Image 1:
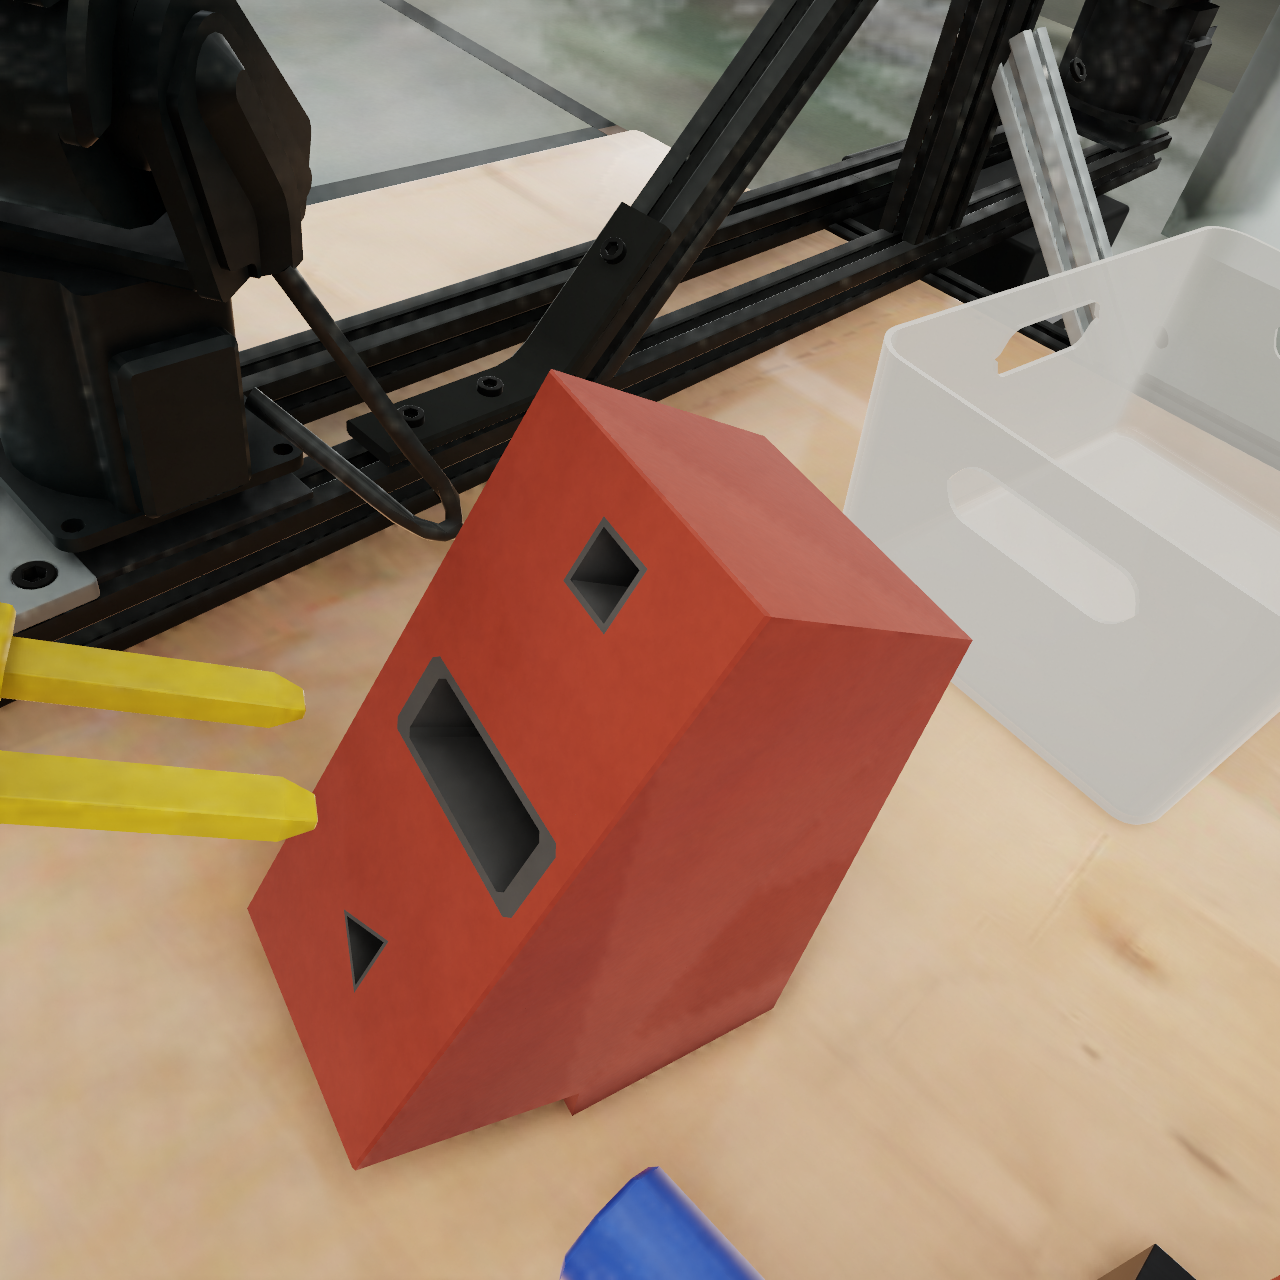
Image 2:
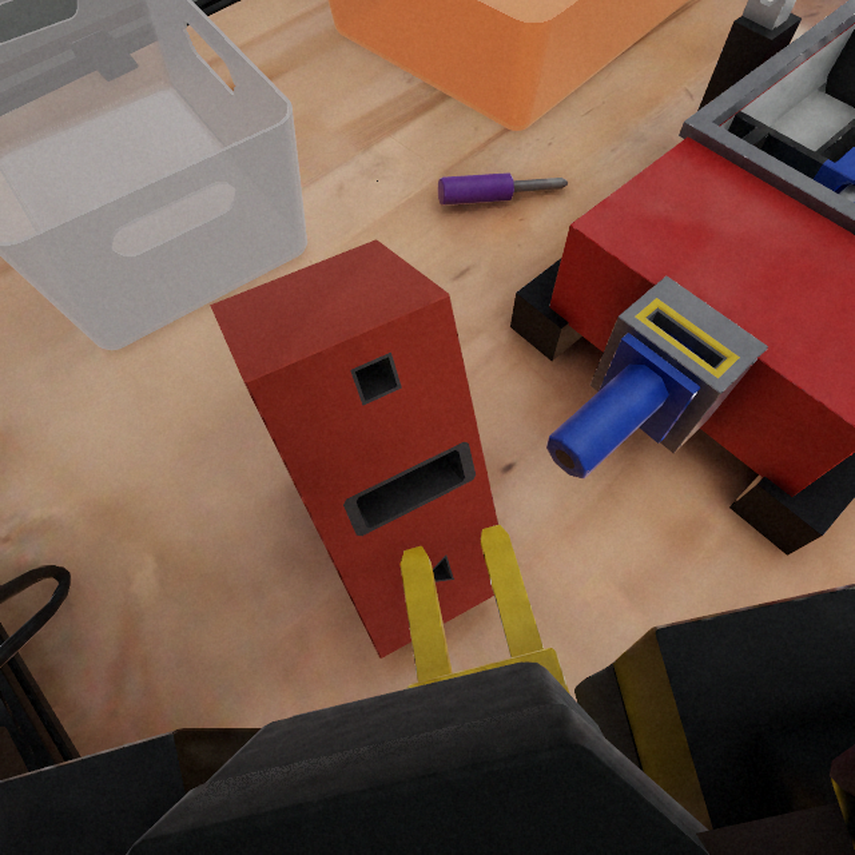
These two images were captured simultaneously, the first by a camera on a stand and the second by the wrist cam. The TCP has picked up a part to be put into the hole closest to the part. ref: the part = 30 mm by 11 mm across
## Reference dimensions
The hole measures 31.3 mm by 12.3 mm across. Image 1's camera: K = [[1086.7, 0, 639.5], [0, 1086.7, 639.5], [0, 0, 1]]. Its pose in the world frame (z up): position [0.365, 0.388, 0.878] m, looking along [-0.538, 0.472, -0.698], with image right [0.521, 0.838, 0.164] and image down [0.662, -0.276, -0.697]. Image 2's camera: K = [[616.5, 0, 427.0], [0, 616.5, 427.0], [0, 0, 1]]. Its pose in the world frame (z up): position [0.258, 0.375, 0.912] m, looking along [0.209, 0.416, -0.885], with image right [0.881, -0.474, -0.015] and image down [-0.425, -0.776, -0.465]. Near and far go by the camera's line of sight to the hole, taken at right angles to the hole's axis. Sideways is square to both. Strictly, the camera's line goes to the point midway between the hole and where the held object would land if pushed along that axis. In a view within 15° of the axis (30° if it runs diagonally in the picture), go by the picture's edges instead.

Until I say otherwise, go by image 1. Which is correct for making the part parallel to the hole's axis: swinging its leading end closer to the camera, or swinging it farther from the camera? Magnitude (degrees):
17° farther

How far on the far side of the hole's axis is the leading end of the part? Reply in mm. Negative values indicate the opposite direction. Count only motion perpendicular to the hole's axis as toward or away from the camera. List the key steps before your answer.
Image 1: leading end at (309, 754), hole at (469, 781)
Image 2: leading end at (452, 538), hole at (412, 489)
Let g be the gap along the axis, d the offset away from image 1's camera, and s the offset downward in image 1
s ≈ -4.2 mm
In image 1 it looks 18.9 mm out along the axis: 0.79 g + 0.61 d + 0.01 s = 18.9
In image 2 it looks 1.0 mm across the axis (right is positive): -0.81 d + 0.58 s = 1.0
Solving: g = 27.3 mm, d = -4.2 mm
Final answer: -4.2

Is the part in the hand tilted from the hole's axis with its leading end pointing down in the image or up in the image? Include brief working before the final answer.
Leading end at (309, 754)
30 mm back along its center line: (25, 725)
If it were straight, that would be at (37, 762)
The difference has a component of 39.7 px up in the image
At about 9.69 px/mm, that's 39.7 / 9.69 = 4.1 mm
Its back end leans asin(4.1 / 30) = 8° that way, so its leading end points down in the image
Final answer: down

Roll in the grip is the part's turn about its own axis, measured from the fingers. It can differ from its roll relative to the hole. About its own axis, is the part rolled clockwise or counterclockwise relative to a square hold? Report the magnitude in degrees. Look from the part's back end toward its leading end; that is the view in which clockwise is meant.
1° counterclockwise

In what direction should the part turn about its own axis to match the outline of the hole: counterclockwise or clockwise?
clockwise

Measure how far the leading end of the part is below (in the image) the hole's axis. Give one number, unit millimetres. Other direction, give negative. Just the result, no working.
-4.2

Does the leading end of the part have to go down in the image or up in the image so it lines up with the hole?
down
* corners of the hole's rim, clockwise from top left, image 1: (442, 672), (543, 837), (499, 897), (406, 732)
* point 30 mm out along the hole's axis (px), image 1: (271, 791)
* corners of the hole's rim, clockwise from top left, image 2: (354, 499), (458, 448), (465, 480), (367, 529)
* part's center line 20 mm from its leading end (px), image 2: (469, 615)
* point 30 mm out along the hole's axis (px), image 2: (463, 561)
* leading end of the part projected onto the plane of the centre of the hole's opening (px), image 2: (406, 474)
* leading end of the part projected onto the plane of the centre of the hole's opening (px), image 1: (488, 750)
